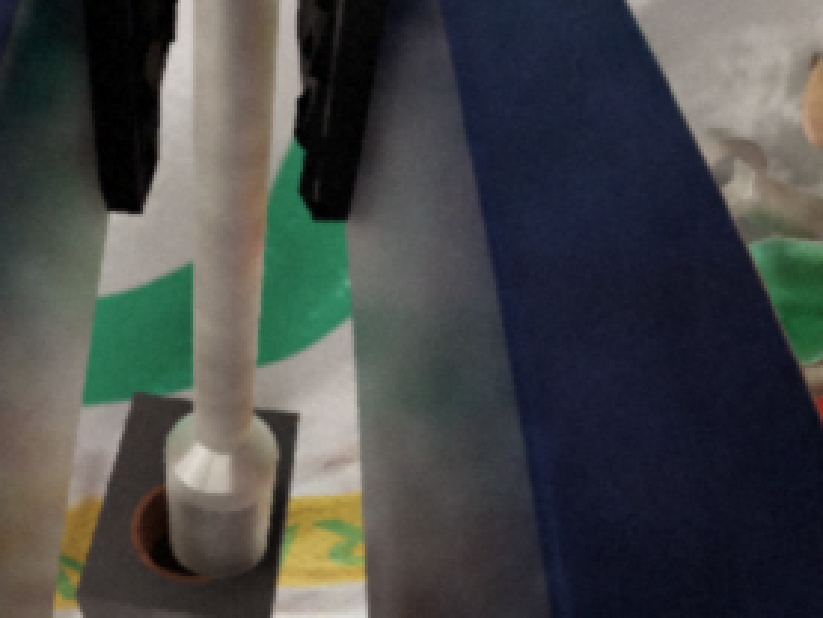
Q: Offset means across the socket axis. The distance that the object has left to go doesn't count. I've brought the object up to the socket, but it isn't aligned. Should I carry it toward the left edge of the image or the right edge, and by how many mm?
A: The left edge, 4 mm

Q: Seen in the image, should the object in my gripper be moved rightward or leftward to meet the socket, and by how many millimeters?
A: Leftward, 4 mm

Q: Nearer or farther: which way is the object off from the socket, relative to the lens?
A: Nearer

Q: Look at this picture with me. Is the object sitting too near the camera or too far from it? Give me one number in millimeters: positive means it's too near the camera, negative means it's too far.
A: +3 mm

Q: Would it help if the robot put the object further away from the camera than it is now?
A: Yes
